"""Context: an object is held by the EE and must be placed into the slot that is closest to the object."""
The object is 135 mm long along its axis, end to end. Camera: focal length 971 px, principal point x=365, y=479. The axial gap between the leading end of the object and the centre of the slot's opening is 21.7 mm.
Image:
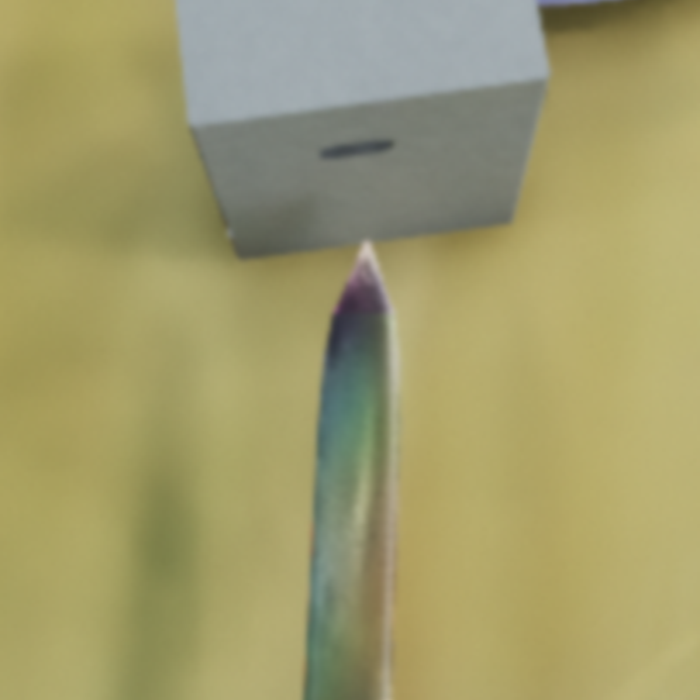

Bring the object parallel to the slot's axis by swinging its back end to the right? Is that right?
Yes
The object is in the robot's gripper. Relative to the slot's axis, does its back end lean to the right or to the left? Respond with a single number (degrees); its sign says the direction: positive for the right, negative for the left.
-10
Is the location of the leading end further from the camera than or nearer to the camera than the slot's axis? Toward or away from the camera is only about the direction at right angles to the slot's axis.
Nearer
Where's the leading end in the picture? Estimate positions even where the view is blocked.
x=367, y=240
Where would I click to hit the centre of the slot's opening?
x=355, y=149
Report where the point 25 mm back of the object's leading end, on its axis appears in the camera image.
x=361, y=365
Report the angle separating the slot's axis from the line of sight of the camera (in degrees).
59
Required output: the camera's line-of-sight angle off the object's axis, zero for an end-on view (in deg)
64
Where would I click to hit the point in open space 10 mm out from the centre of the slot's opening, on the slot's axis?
x=361, y=195
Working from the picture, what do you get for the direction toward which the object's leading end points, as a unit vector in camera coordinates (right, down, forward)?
[0.04, -0.97, 0.22]
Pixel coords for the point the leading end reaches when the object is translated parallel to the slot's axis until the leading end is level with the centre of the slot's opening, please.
x=352, y=138
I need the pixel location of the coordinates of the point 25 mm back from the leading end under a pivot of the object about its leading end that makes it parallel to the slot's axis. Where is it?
x=384, y=364
